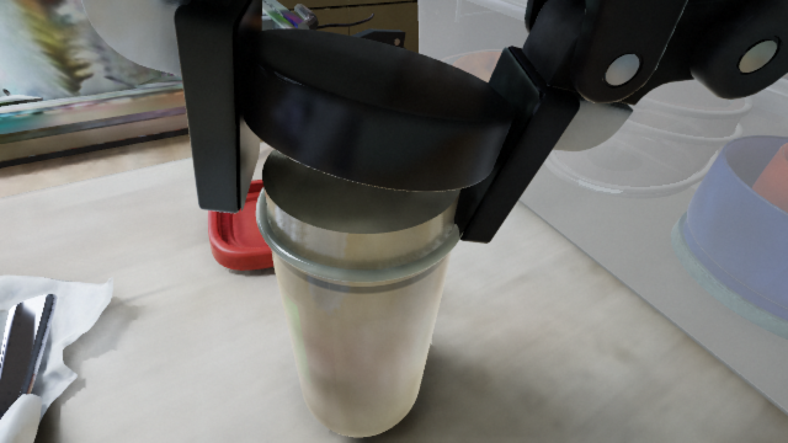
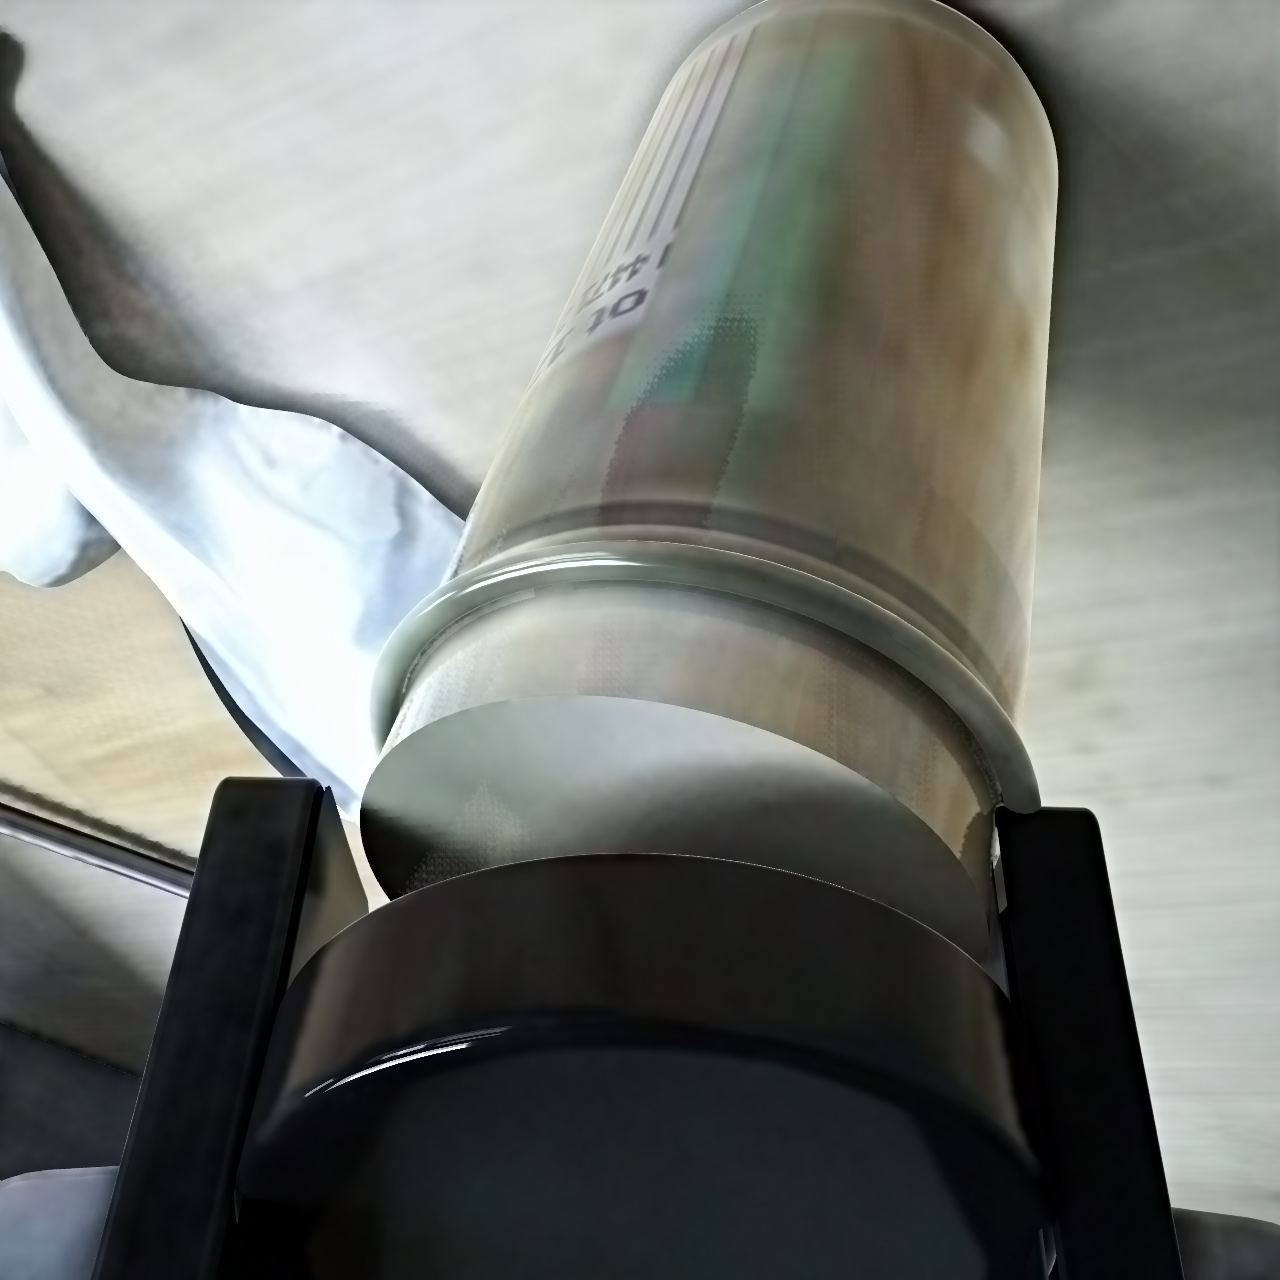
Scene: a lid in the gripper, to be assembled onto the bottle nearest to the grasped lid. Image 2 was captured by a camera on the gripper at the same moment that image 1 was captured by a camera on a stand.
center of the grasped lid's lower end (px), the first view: (374, 125)
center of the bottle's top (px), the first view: (364, 166)
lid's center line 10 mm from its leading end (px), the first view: (385, 75)
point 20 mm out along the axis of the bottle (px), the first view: (365, 79)
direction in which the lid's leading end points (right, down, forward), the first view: [-0.24, 0.80, 0.55]
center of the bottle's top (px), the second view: (662, 906)
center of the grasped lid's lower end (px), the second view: (649, 1091)
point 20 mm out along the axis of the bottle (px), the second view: (592, 1182)
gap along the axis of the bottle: 12.0 mm
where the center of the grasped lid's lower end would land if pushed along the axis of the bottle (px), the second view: (686, 936)
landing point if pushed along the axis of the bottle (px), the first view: (372, 174)
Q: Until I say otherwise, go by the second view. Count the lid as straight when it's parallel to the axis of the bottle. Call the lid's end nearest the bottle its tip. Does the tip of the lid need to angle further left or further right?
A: Further right
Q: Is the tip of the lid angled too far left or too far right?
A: Too far left
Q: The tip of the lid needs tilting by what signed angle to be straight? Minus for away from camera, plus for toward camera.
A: +7°
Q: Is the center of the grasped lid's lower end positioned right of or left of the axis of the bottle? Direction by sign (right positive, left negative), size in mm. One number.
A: 2.1
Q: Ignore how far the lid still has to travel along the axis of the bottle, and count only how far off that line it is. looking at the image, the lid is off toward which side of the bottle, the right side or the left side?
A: the right side
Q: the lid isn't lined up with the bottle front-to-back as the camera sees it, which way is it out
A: back, away from the camera
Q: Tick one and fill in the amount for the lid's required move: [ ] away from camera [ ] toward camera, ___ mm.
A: Toward camera, 3.2 mm
